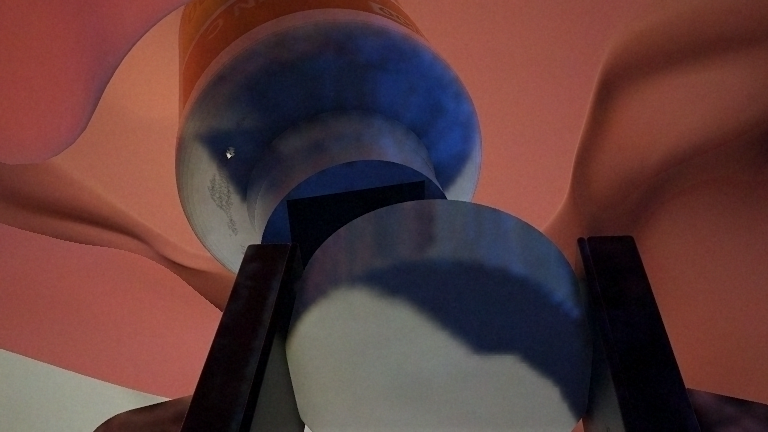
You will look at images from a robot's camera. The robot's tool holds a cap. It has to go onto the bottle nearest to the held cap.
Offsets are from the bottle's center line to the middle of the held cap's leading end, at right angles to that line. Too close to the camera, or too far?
Too far.
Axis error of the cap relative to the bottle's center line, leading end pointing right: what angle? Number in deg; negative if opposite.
16
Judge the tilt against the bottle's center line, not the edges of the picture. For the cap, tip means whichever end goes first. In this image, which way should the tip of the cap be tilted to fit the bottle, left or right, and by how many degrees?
Left, 16 degrees
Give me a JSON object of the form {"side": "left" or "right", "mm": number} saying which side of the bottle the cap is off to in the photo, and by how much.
{"side": "right", "mm": 6.7}
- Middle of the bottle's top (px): (360, 247)
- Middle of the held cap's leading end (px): (437, 318)
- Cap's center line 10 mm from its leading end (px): (437, 371)
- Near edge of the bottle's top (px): (327, 167)
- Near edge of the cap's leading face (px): (398, 203)
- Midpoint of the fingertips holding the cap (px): (437, 290)
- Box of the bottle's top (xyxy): [261, 160, 454, 324]
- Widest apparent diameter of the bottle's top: 199 px
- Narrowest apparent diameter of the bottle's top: 159 px
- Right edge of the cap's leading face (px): (580, 290)
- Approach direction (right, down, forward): [-0.22, -0.54, 0.81]
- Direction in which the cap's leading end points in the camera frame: [0.06, -0.56, 0.82]
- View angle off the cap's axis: 42 deg
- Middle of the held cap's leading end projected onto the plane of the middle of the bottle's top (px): (404, 243)
